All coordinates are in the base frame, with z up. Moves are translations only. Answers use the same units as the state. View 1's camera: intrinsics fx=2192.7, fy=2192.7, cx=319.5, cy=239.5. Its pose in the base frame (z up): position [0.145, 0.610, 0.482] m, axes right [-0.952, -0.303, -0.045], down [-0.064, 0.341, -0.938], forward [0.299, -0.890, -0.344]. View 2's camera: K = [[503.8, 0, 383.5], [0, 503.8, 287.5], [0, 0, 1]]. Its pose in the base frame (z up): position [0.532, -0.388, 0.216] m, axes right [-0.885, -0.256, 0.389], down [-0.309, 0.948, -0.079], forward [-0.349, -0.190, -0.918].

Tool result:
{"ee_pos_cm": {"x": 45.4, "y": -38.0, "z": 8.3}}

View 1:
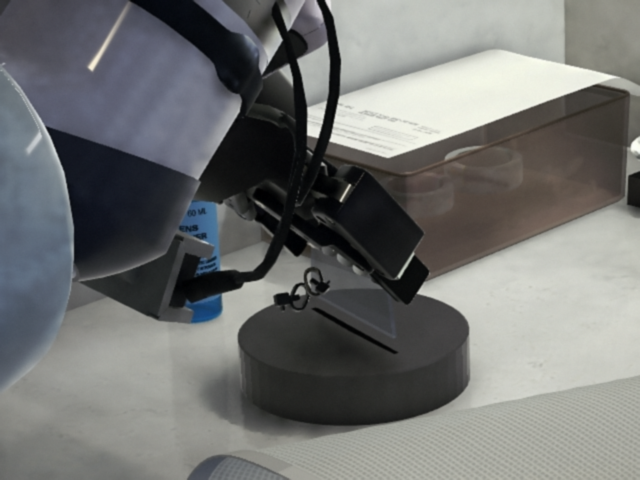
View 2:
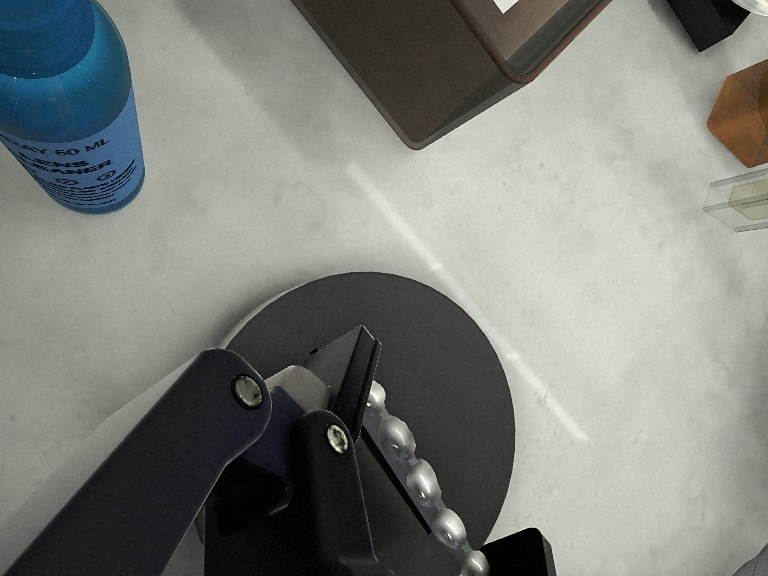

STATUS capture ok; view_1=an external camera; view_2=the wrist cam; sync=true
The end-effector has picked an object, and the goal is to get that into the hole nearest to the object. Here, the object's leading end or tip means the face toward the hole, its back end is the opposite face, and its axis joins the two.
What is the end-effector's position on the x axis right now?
45.4 cm
